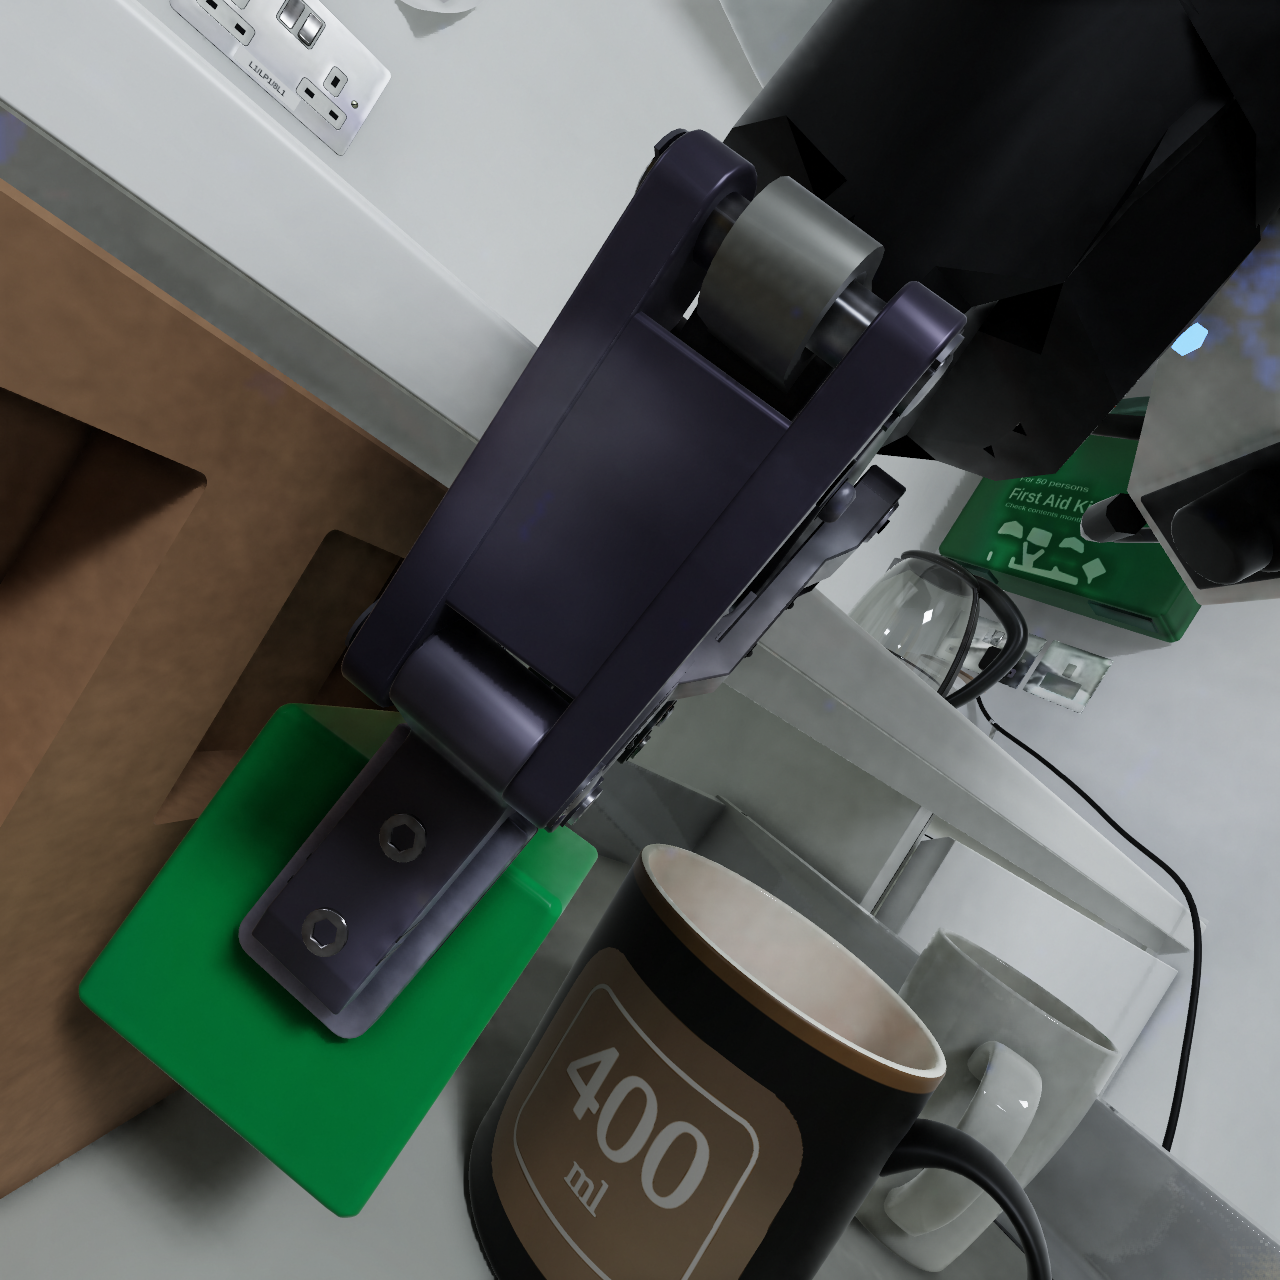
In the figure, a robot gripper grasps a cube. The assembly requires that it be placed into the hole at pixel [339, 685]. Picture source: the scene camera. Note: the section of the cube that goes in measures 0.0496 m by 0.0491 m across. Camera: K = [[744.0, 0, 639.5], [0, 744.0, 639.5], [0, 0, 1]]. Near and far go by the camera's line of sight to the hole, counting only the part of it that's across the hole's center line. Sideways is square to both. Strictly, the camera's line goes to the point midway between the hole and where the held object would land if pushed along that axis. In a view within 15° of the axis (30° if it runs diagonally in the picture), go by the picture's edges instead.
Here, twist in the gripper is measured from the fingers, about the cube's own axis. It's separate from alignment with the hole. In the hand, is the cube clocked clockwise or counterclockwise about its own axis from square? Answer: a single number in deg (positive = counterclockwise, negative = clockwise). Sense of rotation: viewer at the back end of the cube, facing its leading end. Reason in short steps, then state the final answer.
Across its leading end, its midline runs from (180,946) to (354,704)
Square in the fingers, that would run from (192,940) to (346,704)
So it's rolled about 7° clockwise
=> -7

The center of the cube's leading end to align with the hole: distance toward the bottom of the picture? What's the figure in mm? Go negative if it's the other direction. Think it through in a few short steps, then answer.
Leading end at (269,823), hole at (339,685)
Gap along the axis ≈ 4.2 mm
Pushed straight in, it lands at (251,809)
Its miss has a component of 153.6 px toward the bottom of the picture
Scale that way ≈ 6.17 px/mm
Offset = 153.6 / 6.17 = 24.9 mm
=> -24.9

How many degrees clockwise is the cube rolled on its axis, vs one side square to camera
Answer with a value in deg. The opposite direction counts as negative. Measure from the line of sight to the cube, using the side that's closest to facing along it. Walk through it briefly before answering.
Across its leading end, its midline runs from (180,946) to (354,704)
Square to the camera, that would run from (148,953) to (370,714)
So it's rolled about 22° counterclockwise
=> -22

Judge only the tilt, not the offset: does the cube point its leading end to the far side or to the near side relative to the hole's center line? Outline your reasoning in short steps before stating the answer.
Leading end at (269,823)
30 mm back along its center line: (406,928)
If it were straight, that would be at (402,928)
The difference has a component of 5.1 px to the far side
At about 1.61 px/mm, that's 5.1 / 1.61 = 3.2 mm
Its back end leans asin(3.2 / 30) = 6° that way, so its leading end points to the near side
=> near side

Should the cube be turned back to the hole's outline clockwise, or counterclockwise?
counterclockwise
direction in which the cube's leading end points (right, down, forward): [-0.82, -0.56, 0.11]
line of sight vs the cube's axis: 70 deg
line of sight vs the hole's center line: 62 deg
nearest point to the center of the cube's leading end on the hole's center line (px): (357,697)
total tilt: 6 deg
